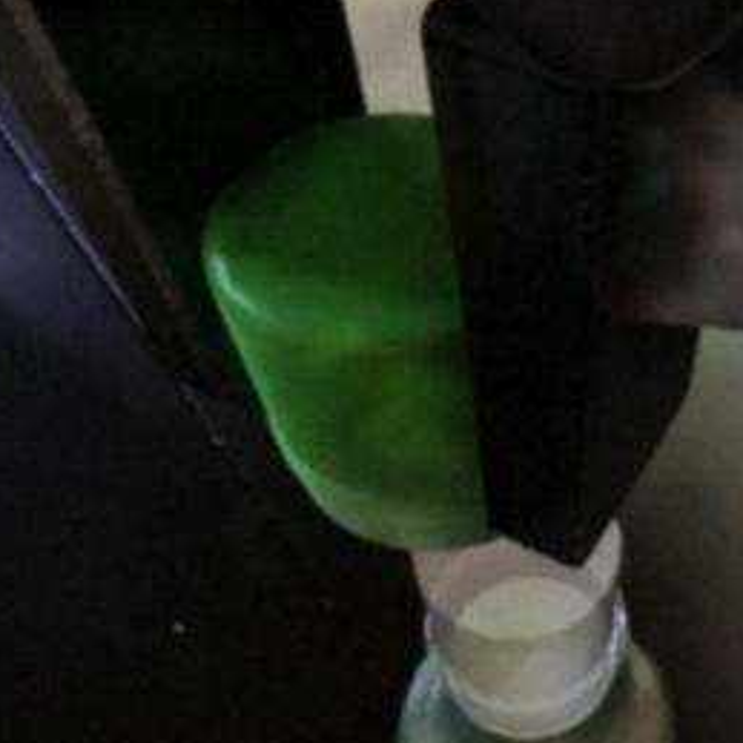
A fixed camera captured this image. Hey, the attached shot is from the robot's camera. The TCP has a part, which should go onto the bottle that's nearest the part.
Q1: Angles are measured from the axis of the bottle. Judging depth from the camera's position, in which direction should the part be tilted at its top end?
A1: Toward the camera's position
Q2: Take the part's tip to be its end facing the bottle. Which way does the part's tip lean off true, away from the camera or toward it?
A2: Toward
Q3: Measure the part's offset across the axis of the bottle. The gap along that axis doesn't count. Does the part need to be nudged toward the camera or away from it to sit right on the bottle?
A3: Toward it
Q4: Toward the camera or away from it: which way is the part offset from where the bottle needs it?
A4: Away
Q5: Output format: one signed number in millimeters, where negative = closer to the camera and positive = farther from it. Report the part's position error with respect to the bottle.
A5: 5.5
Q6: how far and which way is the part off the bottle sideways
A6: 5.0 mm left
